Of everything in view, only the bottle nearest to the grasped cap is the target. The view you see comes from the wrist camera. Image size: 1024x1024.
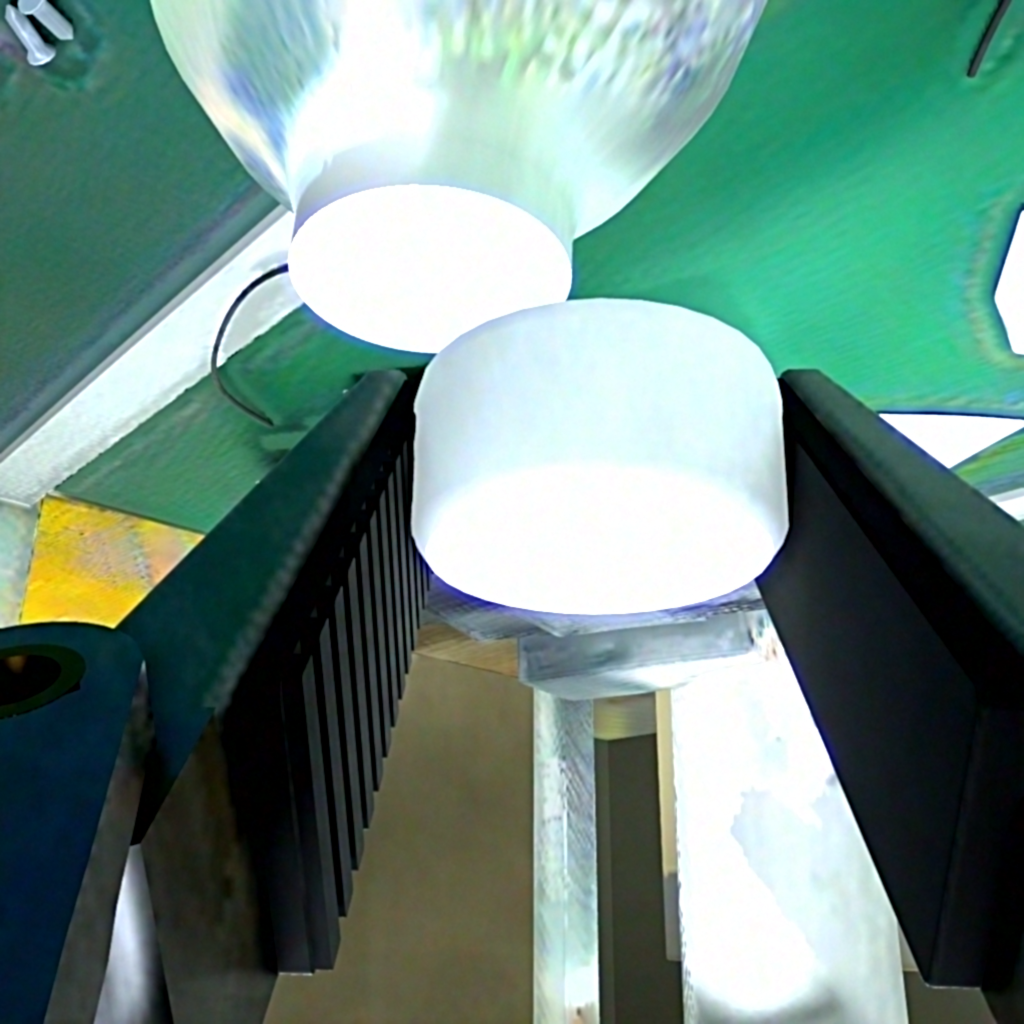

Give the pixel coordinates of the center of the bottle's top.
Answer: (431, 279)

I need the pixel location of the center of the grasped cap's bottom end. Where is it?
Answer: (595, 402)

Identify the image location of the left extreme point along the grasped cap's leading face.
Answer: (416, 398)

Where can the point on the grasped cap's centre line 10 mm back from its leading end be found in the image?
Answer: (596, 492)

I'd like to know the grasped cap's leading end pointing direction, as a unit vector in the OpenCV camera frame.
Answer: [0.02, -0.92, 0.40]

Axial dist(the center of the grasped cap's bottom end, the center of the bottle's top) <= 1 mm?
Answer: No

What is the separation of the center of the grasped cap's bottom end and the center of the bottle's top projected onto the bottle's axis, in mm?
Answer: 15.4 mm

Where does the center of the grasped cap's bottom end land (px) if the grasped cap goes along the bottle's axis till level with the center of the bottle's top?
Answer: (591, 273)

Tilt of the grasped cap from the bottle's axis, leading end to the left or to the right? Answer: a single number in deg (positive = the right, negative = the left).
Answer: 1

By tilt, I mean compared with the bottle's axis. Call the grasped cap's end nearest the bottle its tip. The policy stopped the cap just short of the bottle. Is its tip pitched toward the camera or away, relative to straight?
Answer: Its tip is pitched away from the camera.

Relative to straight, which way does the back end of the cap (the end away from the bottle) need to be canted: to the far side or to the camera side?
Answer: Far side

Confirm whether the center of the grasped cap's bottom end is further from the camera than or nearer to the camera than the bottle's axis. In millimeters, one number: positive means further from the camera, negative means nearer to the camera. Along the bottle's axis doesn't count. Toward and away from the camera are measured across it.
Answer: -1.4

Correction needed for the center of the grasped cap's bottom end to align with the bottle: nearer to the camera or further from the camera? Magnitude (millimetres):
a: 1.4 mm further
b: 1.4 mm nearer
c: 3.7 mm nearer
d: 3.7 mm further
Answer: a
